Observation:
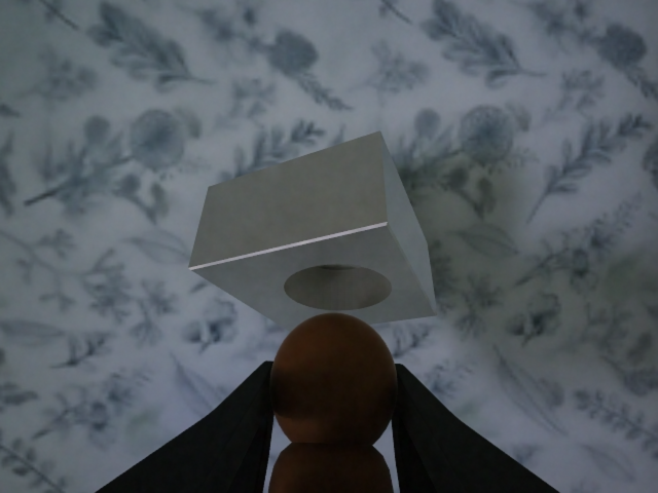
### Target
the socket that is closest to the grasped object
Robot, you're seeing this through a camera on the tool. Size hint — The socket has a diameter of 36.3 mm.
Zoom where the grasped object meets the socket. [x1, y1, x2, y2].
[200, 93, 600, 493]
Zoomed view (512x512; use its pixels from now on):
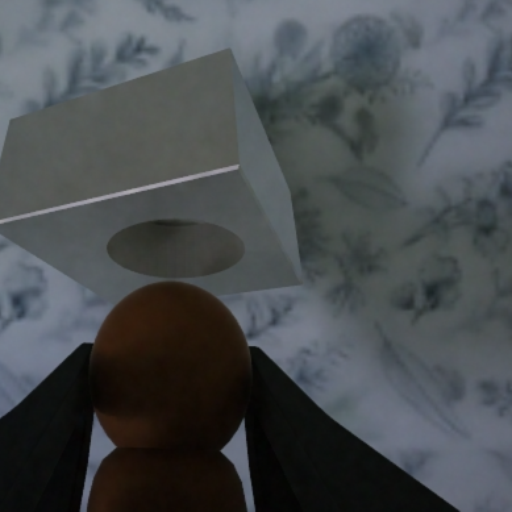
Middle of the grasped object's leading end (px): [172, 284]
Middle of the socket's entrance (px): [175, 252]
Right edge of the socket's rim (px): [244, 253]
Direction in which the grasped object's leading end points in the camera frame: [0.03, -0.88, 0.48]
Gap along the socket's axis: 11 mm
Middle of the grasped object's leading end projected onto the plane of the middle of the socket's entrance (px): [172, 241]
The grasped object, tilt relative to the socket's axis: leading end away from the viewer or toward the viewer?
Toward
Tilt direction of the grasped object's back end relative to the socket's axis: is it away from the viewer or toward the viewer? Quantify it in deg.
Away, 3°
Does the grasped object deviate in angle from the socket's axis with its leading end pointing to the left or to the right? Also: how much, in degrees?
Right, 1°
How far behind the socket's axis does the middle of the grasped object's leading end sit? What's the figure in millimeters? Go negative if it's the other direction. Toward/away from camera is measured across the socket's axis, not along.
-6
